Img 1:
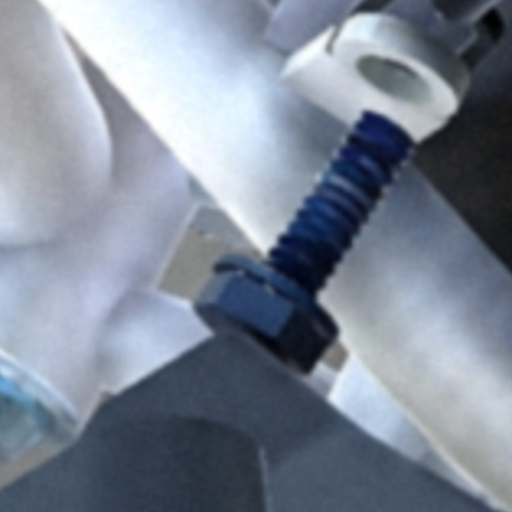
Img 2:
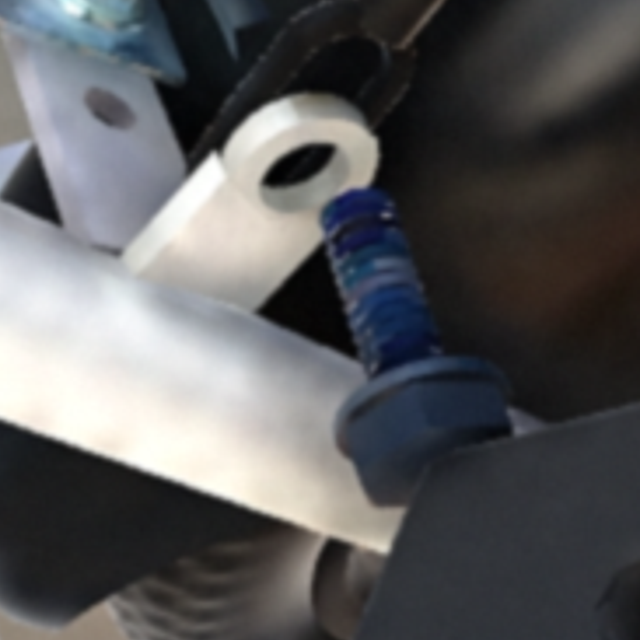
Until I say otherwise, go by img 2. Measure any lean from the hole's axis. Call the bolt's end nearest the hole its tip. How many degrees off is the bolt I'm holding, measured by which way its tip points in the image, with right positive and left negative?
7.7°
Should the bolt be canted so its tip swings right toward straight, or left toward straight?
Left
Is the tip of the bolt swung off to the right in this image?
Yes.
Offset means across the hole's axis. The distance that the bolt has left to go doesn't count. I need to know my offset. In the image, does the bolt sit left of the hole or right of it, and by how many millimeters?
Right of it, 2.2 mm
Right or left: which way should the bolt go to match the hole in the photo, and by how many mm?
Left, 2.2 mm
